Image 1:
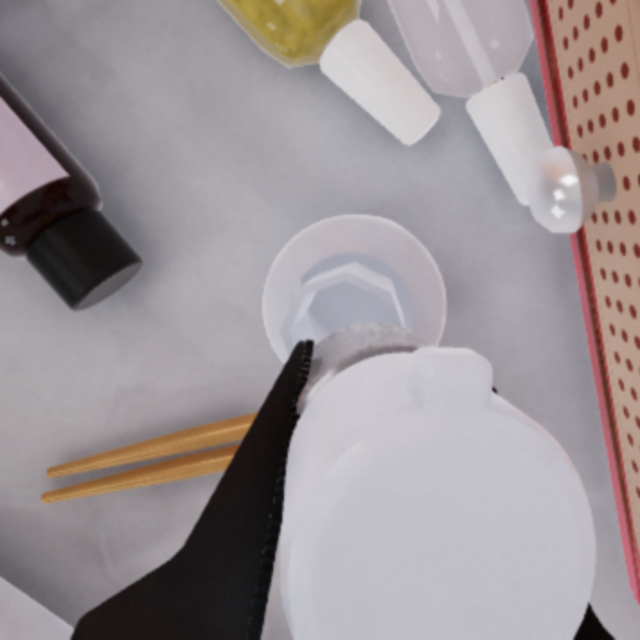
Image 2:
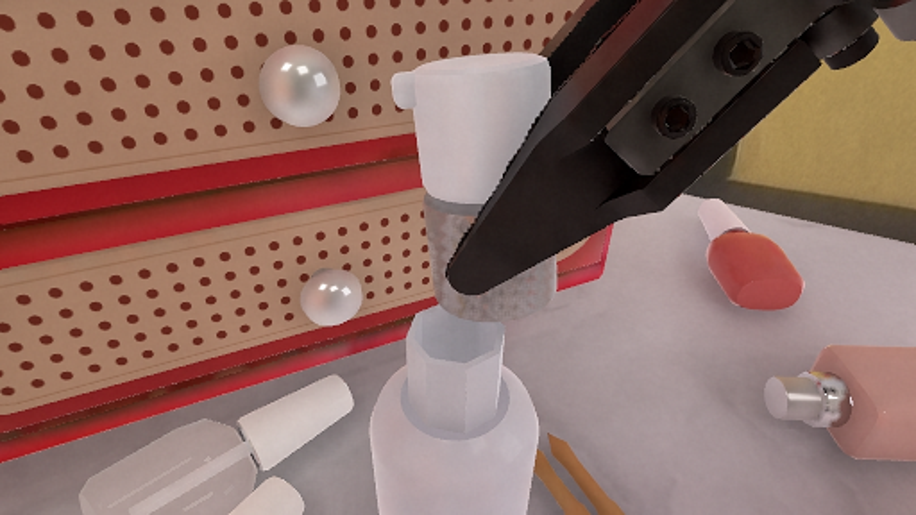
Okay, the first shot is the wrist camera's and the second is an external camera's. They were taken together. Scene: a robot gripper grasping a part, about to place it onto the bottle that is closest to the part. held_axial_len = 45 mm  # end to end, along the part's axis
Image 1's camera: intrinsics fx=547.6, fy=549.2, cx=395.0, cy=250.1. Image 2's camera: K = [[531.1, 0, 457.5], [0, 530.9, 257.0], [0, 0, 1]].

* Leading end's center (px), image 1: [370, 403]
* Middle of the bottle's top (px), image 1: [343, 334]
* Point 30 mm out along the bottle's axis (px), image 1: [317, 395]
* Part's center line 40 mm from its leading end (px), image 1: [434, 535]
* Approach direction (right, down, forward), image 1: [-0.01, -0.06, 1.00]
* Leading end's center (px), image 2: [495, 291]
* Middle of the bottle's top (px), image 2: [456, 332]
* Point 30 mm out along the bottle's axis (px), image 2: [459, 199]
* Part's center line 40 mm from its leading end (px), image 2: [480, 91]
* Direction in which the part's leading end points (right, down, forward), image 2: [0.10, 0.89, 0.44]
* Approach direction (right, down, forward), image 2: [-0.02, 0.83, 0.56]
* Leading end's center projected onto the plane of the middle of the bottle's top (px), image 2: [494, 310]
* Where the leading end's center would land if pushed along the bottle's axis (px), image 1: [372, 393]
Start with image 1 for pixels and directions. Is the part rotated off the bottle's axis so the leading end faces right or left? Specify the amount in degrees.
Left, 8 degrees
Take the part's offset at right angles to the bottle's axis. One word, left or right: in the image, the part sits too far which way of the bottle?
right
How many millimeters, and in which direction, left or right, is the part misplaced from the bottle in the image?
6.7 mm, right
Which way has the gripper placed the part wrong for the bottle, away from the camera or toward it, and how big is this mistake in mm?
Away from the camera, 8.1 mm.
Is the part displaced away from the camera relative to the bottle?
Yes
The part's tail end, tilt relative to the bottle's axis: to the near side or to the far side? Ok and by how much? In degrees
Near side, 6 degrees
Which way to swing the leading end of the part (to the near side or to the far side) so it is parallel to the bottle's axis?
Near side
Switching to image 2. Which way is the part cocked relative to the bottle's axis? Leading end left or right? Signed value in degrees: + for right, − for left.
7
